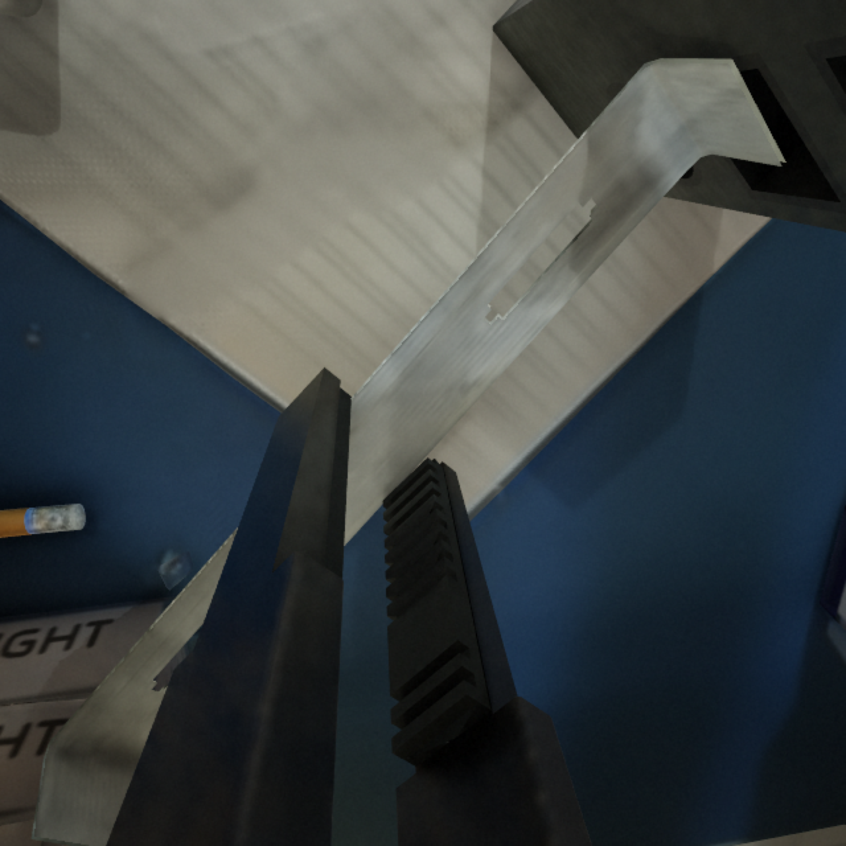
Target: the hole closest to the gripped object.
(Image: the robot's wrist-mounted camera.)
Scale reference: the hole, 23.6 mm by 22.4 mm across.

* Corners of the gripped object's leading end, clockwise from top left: (649, 58), (732, 58), (786, 162), (703, 148)
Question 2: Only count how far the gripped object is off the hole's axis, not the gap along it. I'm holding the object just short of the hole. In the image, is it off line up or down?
up
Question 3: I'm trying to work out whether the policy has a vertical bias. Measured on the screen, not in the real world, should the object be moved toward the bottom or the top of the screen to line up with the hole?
Bottom
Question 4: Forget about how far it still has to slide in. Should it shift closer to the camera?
No
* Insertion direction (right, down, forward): [0.71, -0.67, -0.20]
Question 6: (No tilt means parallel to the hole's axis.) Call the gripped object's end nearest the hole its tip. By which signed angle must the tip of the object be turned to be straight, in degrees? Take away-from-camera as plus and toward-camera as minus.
-3°
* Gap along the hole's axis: 1.9 mm
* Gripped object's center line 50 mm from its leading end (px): (490, 358)
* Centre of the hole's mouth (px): (754, 138)
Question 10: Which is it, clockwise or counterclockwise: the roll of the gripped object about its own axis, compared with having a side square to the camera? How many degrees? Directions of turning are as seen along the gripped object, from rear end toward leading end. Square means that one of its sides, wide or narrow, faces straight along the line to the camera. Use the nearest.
Clockwise, 34 degrees
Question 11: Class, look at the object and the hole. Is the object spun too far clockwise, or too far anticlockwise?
clockwise
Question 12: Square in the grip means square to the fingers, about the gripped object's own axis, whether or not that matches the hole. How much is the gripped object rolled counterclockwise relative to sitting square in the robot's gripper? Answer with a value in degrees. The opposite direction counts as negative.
-12
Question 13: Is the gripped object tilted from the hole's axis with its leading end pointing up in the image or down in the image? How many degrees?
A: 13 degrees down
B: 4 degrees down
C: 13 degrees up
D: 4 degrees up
D
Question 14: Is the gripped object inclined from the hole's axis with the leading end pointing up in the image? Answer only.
Yes
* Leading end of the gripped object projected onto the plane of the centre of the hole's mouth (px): (726, 99)
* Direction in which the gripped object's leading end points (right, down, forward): [0.66, -0.74, -0.14]
